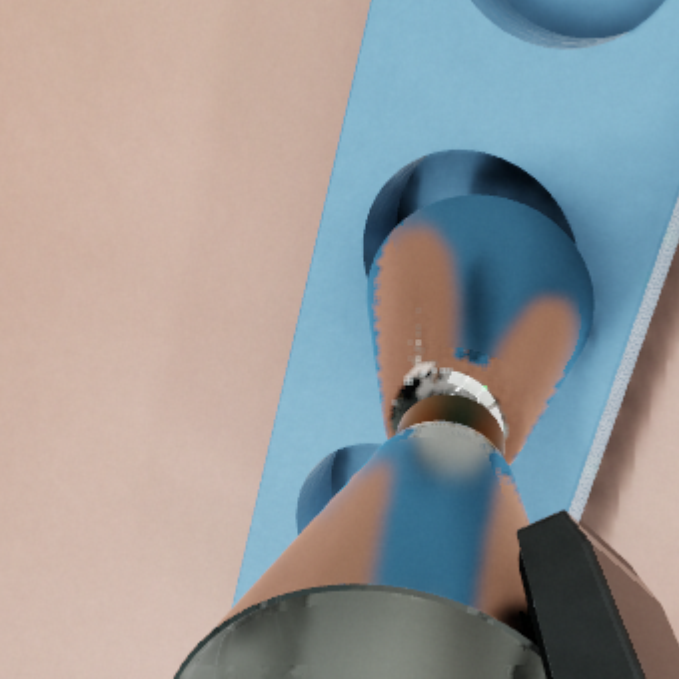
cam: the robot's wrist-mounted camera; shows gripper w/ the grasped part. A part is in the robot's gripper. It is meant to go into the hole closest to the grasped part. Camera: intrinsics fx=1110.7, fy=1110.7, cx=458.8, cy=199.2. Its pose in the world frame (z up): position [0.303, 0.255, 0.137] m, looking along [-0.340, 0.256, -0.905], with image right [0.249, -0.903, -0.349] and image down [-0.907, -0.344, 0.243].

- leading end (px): [479, 302]
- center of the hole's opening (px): [467, 262]
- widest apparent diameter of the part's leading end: 228 px
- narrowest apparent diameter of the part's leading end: 206 px
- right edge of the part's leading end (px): [594, 304]
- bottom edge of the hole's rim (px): [467, 369]
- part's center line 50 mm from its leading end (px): [452, 432]
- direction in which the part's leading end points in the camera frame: [0.10, -0.32, 0.94]
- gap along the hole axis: 7.8 mm
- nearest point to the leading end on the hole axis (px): [454, 274]
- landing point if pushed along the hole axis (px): [492, 289]
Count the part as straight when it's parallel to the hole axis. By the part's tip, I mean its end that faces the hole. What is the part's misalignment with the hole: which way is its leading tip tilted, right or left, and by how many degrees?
Left, 15 degrees
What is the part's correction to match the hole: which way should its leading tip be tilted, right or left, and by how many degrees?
Right, 15 degrees
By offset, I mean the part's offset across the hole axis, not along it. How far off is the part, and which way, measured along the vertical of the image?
5.3 mm toward the bottom
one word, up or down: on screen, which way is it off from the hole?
down
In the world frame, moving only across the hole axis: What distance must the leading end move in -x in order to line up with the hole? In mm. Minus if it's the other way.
-3.6
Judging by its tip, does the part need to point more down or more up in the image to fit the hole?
down
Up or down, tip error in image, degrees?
Up 4°
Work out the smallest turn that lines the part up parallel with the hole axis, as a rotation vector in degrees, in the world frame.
[-15, 0, 0]
